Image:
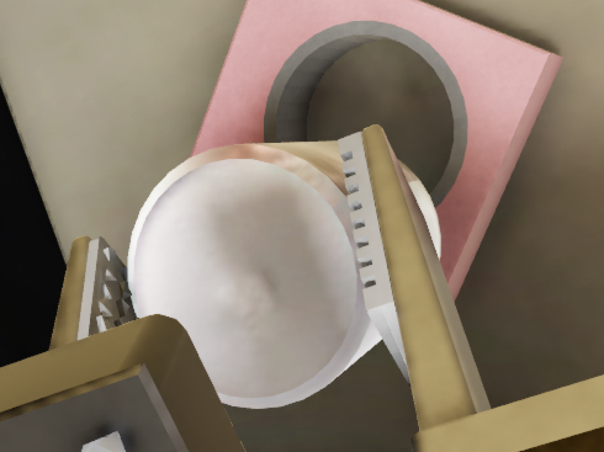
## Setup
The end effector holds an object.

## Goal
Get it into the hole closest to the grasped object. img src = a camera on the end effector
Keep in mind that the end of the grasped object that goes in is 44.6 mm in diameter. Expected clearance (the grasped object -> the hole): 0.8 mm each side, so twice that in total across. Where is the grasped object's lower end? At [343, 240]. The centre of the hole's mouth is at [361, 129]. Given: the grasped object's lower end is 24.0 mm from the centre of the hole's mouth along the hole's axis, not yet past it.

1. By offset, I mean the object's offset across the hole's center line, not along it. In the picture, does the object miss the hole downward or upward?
It misses downward in the picture.
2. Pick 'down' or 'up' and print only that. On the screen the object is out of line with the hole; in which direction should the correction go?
up
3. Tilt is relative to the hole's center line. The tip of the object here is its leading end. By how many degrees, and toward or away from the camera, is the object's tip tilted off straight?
5 degrees, away from the camera.
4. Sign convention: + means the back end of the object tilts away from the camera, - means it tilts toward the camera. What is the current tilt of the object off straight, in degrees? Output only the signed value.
-5
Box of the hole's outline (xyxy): [275, 34, 453, 223]
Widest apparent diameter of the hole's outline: 189 px
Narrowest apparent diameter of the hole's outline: 177 px
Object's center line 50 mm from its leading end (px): [262, 270]
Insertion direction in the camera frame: [0.41, -0.08, 0.91]
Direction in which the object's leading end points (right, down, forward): [0.34, -0.06, 0.94]
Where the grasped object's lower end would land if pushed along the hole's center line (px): [378, 228]
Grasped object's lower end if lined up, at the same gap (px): [324, 132]
